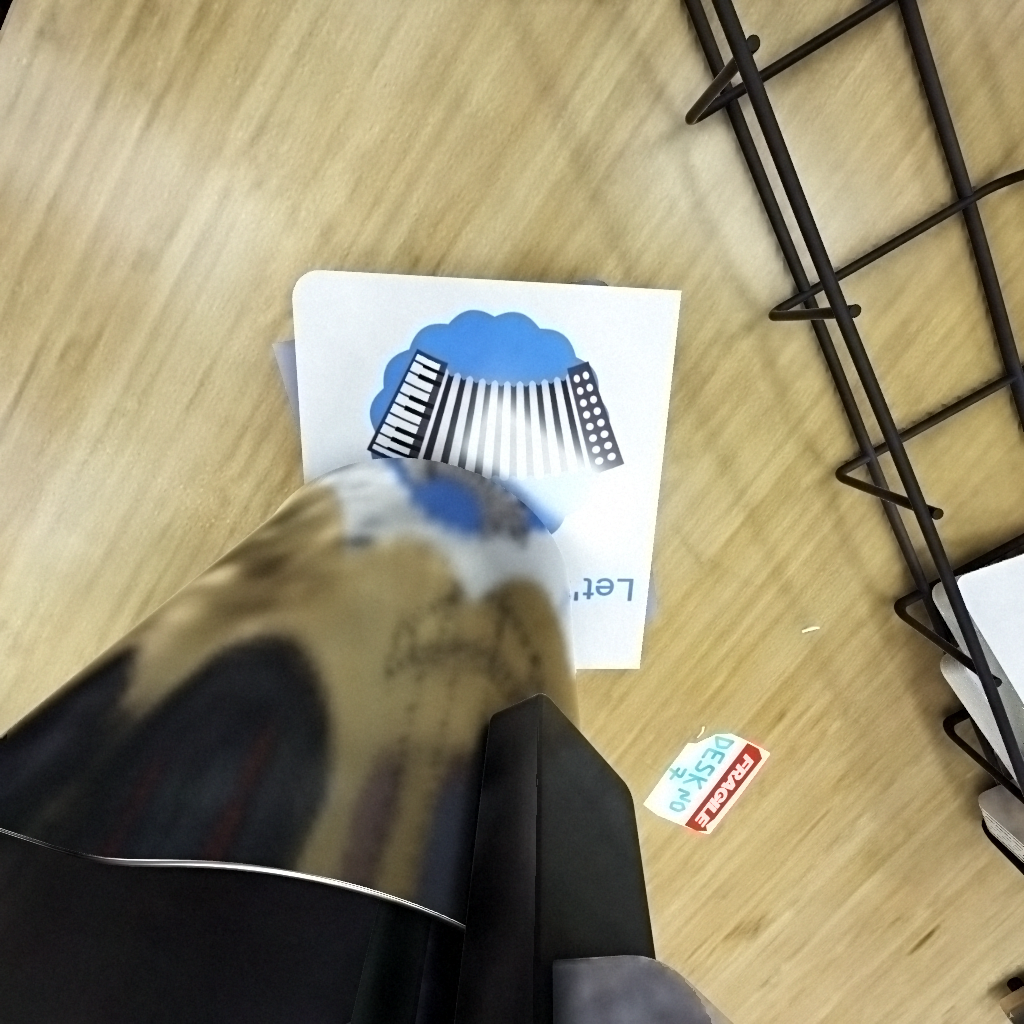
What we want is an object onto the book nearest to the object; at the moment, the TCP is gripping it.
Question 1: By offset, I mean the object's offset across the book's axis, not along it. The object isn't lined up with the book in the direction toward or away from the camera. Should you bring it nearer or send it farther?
Nearer
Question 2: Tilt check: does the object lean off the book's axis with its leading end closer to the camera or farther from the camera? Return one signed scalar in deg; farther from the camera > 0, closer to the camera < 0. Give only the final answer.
-9.6
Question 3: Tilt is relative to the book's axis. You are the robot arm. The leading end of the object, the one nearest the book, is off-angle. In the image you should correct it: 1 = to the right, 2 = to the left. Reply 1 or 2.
2
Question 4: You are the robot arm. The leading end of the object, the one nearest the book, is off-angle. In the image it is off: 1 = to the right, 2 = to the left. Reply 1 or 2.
1
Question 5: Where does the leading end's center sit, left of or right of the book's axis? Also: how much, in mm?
14.9 mm left
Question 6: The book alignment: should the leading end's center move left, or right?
Right
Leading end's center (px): x=413, y=604
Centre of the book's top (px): x=486, y=493
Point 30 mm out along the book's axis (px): x=490, y=529
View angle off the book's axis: 13.9°
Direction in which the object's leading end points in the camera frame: [0.04, -0.42, 0.91]
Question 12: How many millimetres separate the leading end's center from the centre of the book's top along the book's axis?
Can't tell exactly when looking along the axis: probably 9 to 24 mm. A look from the side would help.
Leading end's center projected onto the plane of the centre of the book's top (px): x=417, y=585
